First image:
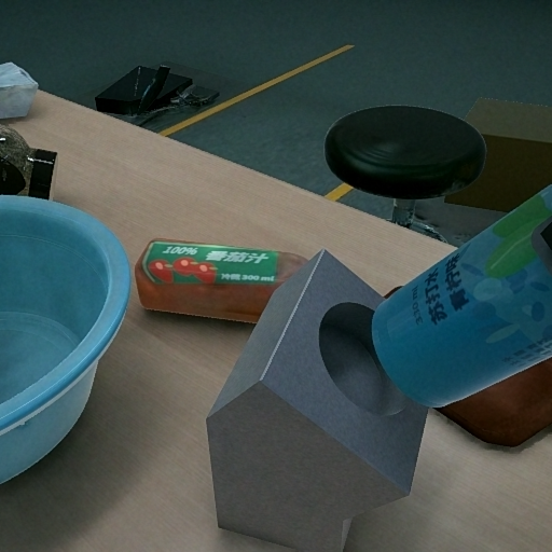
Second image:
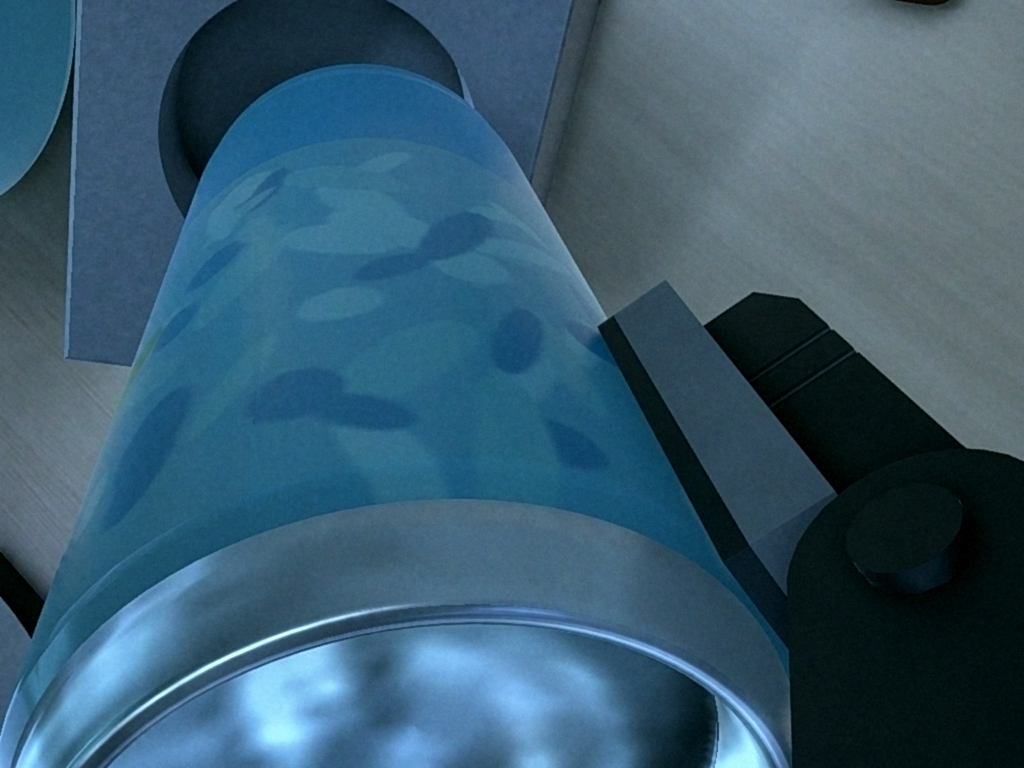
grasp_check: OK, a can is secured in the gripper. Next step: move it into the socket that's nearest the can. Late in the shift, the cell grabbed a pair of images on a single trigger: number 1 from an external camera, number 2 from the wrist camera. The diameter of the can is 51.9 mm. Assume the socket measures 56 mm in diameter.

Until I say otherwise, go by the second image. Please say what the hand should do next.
Move the can 0.71 cm to the left and 0.55 cm nearer to the camera. Then slide it straight in.
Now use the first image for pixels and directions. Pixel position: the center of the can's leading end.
(416, 350)
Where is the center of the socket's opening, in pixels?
(368, 356)
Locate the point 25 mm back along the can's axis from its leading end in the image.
(460, 325)
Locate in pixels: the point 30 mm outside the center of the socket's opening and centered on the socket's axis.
(413, 328)
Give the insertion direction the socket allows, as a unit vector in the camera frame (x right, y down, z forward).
[-0.55, 0.49, 0.68]
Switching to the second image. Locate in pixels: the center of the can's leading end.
(366, 226)
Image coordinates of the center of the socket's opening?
(322, 149)
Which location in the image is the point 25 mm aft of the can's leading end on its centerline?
(371, 286)
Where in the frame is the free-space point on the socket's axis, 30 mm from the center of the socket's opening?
(319, 202)
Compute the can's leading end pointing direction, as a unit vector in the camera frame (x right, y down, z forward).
[-0.16, -0.47, 0.87]
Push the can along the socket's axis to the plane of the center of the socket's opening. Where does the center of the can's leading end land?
(362, 180)
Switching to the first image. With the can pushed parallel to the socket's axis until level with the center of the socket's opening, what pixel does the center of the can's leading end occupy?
(378, 373)
